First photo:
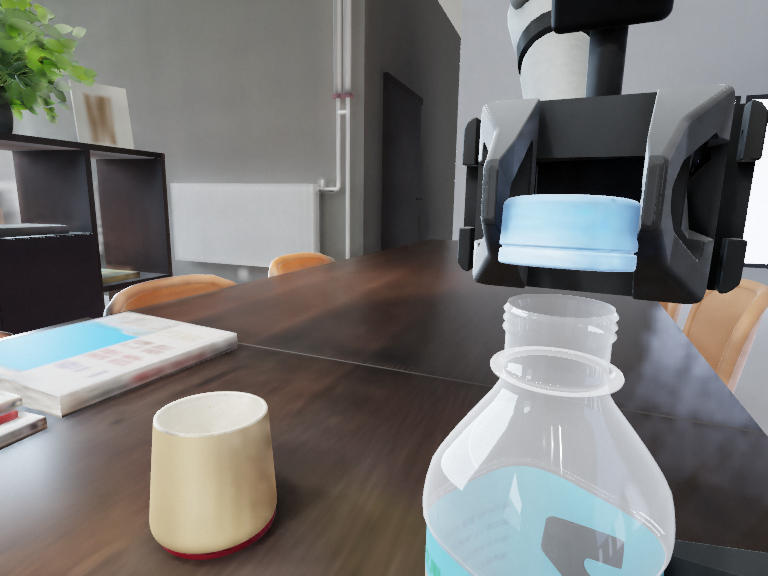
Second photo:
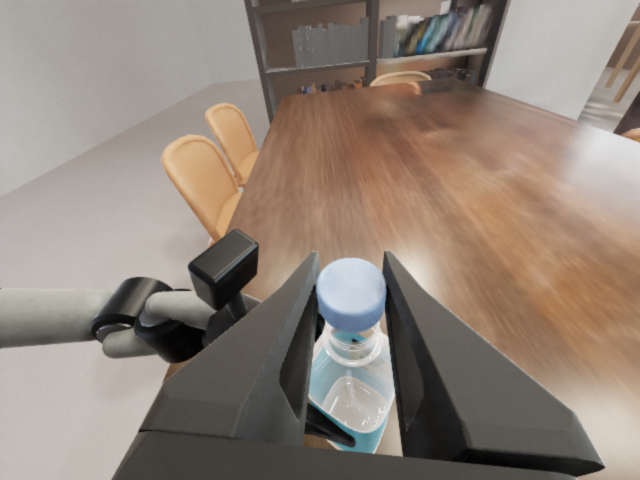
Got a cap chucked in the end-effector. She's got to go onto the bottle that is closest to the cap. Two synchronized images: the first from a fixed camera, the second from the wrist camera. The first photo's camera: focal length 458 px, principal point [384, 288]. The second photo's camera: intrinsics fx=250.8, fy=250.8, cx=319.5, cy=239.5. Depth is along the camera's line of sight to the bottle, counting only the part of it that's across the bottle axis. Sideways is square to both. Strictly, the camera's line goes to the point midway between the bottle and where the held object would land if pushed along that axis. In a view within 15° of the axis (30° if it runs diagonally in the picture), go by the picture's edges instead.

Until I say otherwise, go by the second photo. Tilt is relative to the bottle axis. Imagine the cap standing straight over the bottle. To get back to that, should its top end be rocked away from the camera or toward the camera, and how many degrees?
Away from the camera, 5 degrees.
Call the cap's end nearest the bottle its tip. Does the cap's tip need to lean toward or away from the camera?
It needs to lean toward the camera.
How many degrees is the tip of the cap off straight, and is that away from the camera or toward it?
5°, away from the camera
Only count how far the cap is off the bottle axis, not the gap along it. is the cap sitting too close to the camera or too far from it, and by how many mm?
too far from the camera, 2.3 mm
